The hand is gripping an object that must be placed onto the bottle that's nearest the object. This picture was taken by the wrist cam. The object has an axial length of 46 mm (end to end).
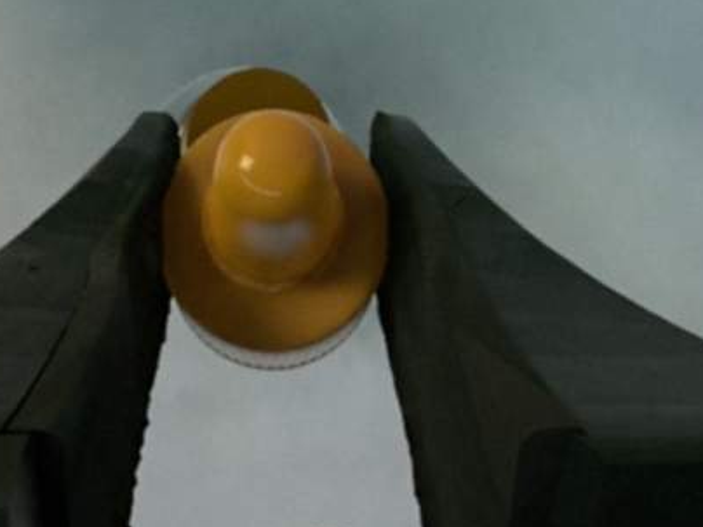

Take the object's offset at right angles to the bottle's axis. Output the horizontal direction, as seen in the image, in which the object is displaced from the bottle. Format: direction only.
right

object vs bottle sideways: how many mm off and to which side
1.4 mm, right

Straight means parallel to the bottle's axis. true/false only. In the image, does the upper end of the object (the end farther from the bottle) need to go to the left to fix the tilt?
false

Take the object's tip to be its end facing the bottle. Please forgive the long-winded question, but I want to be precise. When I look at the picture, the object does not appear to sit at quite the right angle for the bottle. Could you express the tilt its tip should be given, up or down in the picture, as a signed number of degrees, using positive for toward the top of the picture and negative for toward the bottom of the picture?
+11°

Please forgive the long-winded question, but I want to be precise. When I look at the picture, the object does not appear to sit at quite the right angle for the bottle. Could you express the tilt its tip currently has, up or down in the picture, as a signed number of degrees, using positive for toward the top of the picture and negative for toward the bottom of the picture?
-11°

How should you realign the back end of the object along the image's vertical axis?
Tilt it down

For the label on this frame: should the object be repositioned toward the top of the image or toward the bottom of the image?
Top

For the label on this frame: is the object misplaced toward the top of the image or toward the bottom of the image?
Bottom
